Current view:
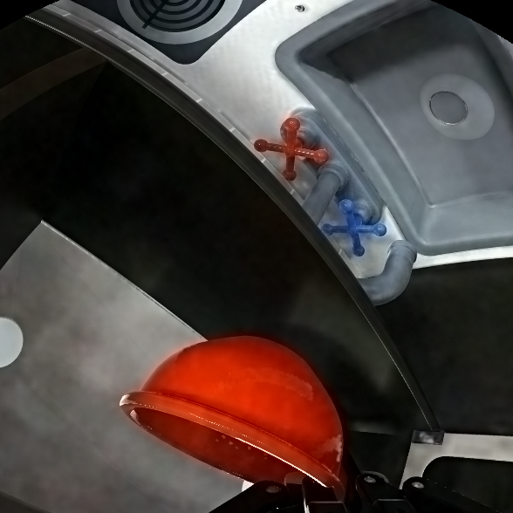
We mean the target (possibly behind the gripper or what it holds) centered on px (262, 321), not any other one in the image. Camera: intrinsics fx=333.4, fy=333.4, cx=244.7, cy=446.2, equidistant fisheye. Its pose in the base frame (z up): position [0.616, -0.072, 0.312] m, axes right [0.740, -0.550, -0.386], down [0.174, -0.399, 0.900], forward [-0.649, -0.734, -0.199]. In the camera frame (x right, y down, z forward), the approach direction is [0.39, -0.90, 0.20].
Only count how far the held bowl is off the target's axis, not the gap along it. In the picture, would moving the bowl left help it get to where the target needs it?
Yes
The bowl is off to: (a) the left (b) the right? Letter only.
b
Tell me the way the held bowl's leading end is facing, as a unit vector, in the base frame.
[0.00, 0.00, -1.00]
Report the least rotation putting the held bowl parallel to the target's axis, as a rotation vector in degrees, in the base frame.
[0, 0, 0]
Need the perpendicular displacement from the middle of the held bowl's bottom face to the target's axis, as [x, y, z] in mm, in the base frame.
[-19.6, -1.2, 0.0]
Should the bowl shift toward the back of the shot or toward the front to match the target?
Toward the back
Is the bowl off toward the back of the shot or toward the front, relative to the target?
Toward the front
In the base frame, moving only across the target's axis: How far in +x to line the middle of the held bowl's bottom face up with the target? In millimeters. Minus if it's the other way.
-20
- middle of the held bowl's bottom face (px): (269, 364)
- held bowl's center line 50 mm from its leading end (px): (229, 455)
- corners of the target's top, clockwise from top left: (109, 61), (436, 439), (311, 427), (41, 219)
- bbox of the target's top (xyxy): [41, 61, 436, 439]
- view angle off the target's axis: 57.7 deg
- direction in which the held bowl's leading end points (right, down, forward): [0.39, -0.90, 0.20]
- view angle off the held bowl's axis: 64.0 deg
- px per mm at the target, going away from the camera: 0.9
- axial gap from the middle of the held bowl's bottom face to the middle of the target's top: 31 mm
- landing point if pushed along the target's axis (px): (289, 318)
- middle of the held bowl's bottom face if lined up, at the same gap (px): (241, 365)
